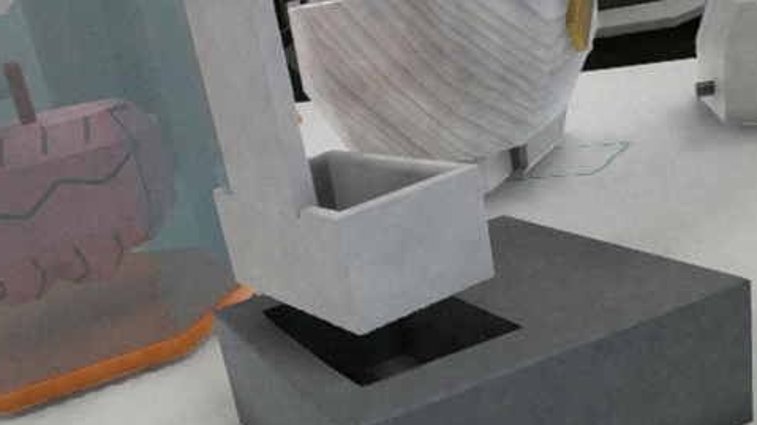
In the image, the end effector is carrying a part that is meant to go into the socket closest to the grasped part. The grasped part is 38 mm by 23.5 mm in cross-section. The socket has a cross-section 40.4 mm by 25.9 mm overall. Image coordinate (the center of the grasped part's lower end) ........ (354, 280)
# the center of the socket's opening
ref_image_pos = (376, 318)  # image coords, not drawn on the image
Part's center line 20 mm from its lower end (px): (327, 151)
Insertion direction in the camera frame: [0.21, 0.91, 0.37]
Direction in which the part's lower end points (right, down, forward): [0.22, 0.90, 0.38]
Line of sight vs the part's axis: 71°
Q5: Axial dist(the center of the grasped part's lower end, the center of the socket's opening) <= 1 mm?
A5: No
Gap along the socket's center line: 7.0 mm
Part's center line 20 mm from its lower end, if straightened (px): (329, 150)
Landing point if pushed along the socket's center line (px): (362, 322)
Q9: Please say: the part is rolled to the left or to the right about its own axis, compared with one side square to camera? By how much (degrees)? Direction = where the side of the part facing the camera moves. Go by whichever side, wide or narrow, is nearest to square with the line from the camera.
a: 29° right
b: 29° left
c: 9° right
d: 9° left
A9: a
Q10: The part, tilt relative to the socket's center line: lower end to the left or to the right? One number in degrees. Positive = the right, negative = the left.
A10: 1
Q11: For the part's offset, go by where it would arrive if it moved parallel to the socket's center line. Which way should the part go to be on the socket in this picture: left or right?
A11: right
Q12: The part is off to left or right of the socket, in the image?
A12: Left
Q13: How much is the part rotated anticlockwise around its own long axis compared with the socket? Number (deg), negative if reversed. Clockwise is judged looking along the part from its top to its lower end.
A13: 7
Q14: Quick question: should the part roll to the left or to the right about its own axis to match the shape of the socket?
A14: Left
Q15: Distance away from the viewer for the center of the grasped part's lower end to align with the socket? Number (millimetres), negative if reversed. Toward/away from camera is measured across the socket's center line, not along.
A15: 0.3
